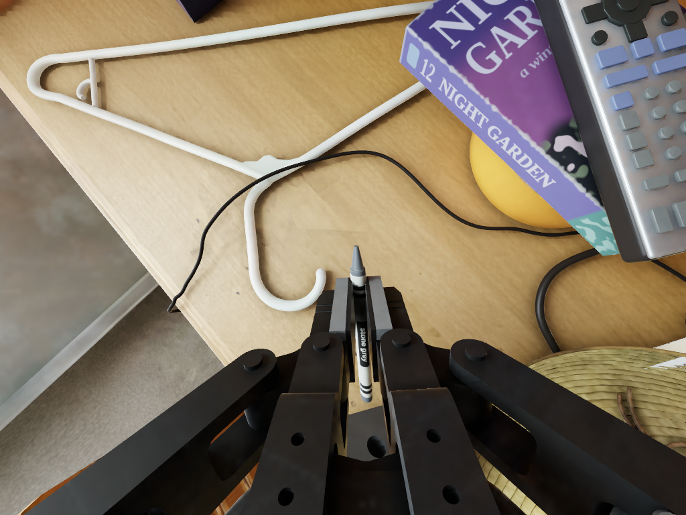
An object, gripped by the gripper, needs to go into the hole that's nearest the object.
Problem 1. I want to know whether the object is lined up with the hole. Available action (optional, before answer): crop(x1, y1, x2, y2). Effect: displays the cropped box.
crop(280, 310, 440, 470)
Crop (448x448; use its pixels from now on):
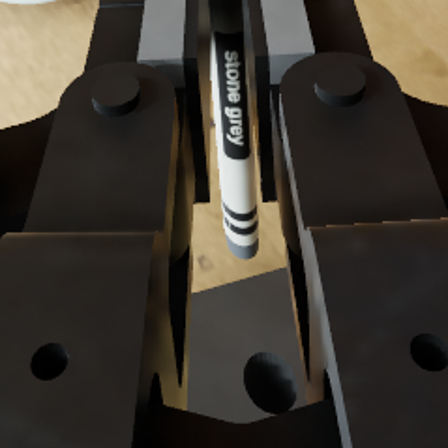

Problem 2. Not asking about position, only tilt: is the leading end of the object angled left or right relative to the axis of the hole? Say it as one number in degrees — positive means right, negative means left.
0

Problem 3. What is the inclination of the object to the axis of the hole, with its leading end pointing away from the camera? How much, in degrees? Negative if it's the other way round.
6

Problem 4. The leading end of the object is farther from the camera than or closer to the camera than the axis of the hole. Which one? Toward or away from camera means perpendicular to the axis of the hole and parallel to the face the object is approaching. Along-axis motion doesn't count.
farther

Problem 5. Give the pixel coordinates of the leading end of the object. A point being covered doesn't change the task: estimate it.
[242, 244]

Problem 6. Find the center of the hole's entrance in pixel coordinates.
[270, 381]

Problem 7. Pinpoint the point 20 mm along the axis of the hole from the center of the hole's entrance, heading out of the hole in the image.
[265, 305]

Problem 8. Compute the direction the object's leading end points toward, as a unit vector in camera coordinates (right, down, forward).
[0.09, 0.88, 0.47]

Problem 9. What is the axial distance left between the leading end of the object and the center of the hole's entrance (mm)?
25 mm

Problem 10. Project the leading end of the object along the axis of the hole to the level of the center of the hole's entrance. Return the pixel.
[249, 336]

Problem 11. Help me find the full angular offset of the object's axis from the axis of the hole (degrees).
6°
